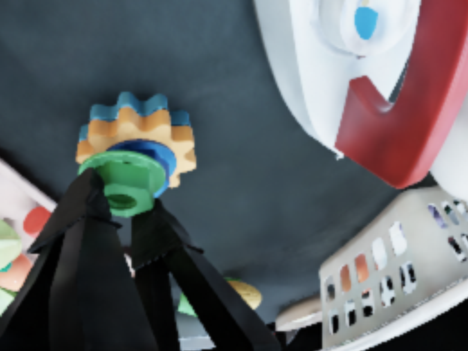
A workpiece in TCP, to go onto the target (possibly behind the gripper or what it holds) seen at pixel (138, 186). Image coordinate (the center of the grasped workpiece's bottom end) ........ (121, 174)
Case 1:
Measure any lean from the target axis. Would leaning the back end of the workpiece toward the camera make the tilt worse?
No

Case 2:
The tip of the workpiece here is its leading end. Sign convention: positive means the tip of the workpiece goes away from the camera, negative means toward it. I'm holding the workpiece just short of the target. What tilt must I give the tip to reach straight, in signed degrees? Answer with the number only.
4

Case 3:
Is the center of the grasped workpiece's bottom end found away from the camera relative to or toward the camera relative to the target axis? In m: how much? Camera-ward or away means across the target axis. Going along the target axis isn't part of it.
0.011 m toward

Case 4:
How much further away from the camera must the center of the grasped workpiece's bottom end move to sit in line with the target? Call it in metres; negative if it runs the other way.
+0.011

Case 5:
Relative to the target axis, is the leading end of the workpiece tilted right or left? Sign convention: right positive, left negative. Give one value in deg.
+3

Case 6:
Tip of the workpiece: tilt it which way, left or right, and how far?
3° to the left

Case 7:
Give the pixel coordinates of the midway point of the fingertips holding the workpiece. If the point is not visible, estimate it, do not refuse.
(119, 184)

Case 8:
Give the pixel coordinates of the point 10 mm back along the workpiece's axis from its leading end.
(120, 196)

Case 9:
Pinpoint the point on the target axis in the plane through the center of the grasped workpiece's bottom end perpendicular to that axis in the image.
(138, 189)

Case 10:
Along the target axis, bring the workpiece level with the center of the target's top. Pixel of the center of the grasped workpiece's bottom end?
(122, 171)

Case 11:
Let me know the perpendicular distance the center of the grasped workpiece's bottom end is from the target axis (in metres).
0.013
